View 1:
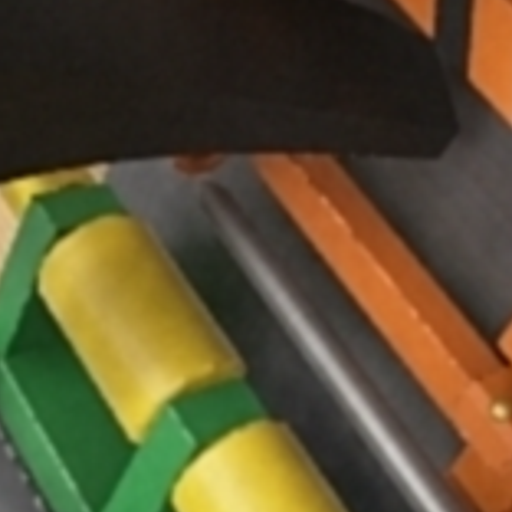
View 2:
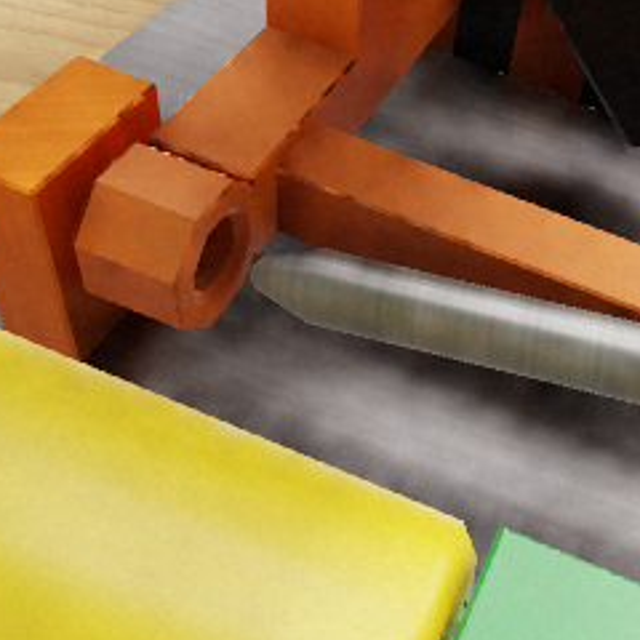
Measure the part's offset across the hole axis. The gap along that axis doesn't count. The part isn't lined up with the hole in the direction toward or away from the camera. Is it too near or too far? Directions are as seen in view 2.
Too near

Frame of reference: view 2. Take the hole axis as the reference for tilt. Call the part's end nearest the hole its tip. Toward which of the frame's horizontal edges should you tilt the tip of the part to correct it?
Toward the top edge
